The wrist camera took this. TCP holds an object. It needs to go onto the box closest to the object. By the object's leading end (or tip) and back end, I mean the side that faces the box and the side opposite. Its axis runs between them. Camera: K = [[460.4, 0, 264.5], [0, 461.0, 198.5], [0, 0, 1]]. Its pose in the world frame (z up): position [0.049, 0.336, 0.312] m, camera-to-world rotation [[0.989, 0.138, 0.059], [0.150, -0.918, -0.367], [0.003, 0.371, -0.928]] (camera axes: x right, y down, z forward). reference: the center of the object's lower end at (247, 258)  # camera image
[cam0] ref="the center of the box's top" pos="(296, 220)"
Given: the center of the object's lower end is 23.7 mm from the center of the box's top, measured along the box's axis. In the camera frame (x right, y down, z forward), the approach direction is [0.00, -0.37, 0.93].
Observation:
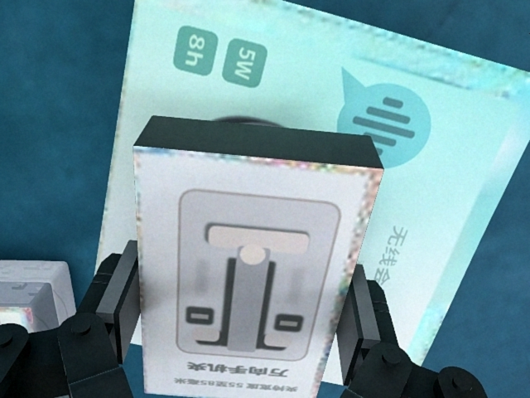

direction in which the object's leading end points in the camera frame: [0.03, -0.53, 0.85]
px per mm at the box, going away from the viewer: 2.1
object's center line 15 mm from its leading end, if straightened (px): (245, 279)
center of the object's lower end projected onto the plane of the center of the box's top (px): (248, 231)
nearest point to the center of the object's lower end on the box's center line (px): (300, 246)
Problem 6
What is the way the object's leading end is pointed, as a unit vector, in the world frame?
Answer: [0.00, 0.18, -0.98]
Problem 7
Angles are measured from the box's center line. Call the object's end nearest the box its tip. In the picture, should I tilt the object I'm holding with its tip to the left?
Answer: Yes
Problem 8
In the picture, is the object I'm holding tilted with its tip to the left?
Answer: No
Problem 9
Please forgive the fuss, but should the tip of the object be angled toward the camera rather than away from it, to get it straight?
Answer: No
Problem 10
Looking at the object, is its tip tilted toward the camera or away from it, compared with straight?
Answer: toward
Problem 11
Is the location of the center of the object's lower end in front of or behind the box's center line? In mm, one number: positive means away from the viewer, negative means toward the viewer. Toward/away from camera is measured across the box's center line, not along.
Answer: 4.2
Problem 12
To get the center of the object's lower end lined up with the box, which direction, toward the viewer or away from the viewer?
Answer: toward
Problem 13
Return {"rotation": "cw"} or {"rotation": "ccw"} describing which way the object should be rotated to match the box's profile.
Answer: {"rotation": "cw"}
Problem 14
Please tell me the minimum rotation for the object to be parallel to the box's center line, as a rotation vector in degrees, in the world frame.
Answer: [-10, 0, 0]
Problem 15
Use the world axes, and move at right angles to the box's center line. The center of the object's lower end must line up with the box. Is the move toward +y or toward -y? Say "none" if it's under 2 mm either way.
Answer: +y
